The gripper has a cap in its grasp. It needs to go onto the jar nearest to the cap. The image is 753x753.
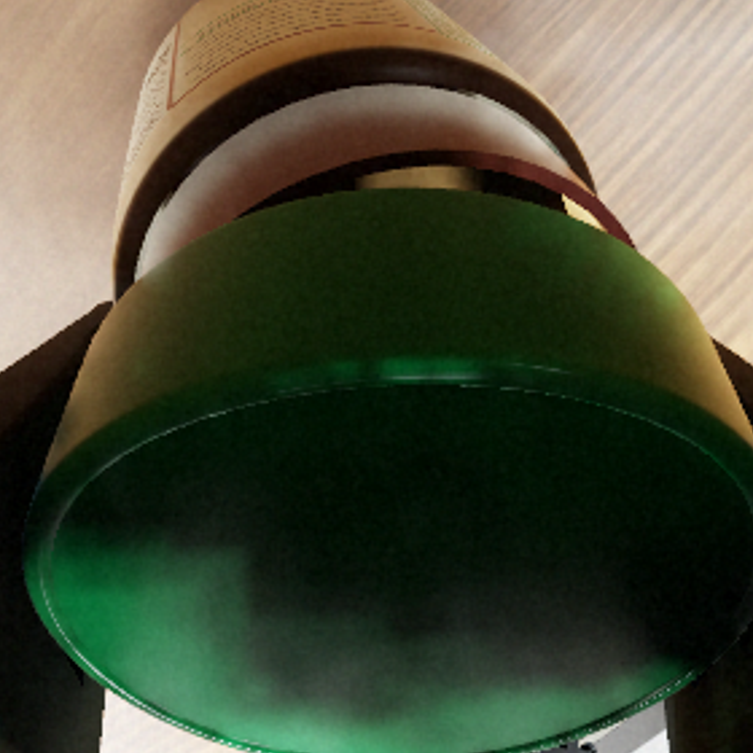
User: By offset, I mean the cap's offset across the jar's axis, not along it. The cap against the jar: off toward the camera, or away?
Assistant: away

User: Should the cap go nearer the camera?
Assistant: Yes

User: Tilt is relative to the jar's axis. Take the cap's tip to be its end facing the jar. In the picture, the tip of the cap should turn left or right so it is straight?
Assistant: left

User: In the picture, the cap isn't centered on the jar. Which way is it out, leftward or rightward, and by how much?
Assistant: Leftward, 3.4 mm
